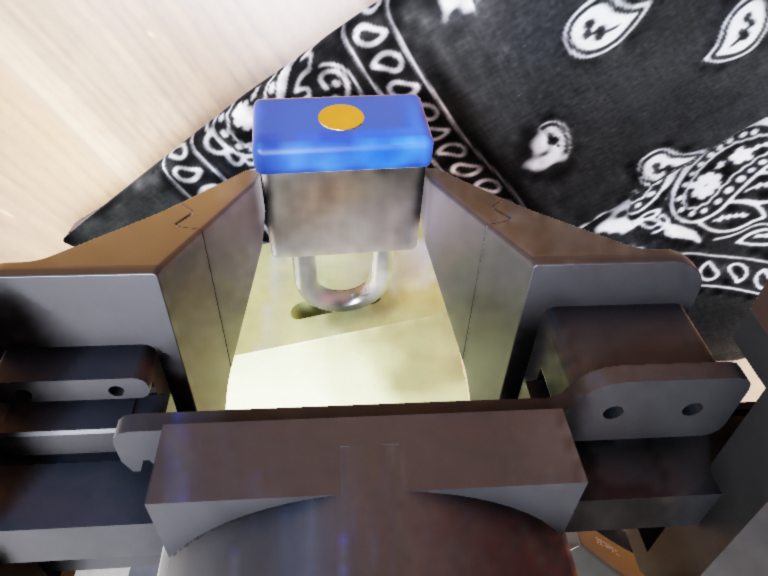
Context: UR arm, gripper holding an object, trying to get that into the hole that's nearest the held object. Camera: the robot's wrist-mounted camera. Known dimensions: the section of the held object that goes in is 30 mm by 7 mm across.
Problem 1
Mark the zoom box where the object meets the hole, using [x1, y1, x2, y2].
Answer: [130, 80, 510, 460]
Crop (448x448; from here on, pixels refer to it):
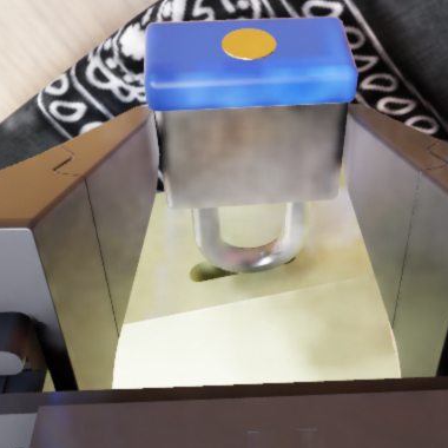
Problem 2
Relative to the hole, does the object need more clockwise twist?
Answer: Yes.
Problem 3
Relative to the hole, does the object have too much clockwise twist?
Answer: No.
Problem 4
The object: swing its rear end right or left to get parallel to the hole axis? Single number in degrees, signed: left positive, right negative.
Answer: +12
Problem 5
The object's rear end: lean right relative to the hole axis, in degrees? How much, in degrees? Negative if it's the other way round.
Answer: +12
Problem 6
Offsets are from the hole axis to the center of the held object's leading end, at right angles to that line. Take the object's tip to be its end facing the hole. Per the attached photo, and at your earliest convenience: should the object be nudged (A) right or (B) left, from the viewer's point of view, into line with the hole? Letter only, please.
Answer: B
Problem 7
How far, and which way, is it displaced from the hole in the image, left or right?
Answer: 1.9 mm right
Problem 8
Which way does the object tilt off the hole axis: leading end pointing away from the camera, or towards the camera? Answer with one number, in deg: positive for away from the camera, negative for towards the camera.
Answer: +14
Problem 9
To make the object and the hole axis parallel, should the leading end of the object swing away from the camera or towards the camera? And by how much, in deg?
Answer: 14 degrees towards
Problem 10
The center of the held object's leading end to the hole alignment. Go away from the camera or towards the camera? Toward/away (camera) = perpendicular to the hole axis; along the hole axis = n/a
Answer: Away
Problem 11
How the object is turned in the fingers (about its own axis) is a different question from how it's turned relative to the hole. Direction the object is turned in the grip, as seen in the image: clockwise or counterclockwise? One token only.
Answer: counterclockwise
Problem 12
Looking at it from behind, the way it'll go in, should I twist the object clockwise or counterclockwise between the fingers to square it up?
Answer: clockwise
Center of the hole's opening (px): [242, 263]
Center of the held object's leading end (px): [252, 268]
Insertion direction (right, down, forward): [0.22, 0.77, 0.60]
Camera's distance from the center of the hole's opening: 20.4 cm
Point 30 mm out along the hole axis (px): [211, 175]
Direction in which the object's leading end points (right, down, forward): [-0.04, 0.67, 0.74]
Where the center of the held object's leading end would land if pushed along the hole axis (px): [254, 274]
